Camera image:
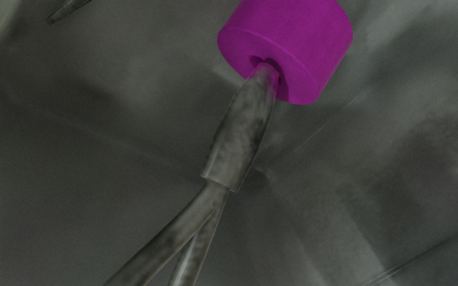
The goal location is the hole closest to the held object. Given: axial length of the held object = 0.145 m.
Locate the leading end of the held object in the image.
[269, 69]
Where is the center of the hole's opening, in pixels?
[265, 70]
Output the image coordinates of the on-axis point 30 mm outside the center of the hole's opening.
[211, 152]
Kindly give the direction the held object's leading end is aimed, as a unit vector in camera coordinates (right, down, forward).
[0.40, -0.90, 0.19]
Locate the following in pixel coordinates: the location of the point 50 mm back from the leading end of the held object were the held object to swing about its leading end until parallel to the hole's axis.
[166, 225]
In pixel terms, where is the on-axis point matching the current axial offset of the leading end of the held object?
[260, 78]
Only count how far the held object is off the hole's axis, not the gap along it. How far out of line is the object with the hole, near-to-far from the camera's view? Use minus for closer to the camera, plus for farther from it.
-9.6 mm
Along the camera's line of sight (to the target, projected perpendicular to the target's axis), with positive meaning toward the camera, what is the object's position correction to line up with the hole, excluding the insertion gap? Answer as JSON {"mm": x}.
{"mm": -9.6}
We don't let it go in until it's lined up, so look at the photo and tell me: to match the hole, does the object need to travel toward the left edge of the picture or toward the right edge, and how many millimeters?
Toward the left edge, 0.8 mm
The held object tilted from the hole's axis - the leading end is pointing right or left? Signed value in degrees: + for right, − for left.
-9
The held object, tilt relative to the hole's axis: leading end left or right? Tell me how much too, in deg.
left, 9°
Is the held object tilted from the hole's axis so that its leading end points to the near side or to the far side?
far side
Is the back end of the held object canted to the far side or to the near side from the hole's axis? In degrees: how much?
near side, 3°
